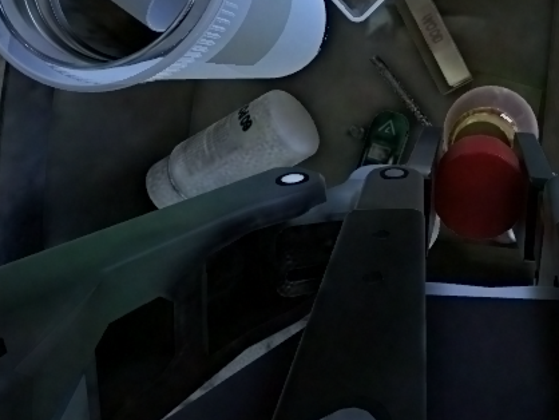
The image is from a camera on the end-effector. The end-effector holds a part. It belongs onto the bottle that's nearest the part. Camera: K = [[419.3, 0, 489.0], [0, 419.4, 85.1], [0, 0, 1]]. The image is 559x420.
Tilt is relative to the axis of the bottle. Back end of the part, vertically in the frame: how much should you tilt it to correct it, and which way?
14°, up

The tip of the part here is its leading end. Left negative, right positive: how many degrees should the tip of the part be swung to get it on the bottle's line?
4°

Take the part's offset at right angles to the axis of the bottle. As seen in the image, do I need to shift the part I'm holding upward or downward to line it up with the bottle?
upward
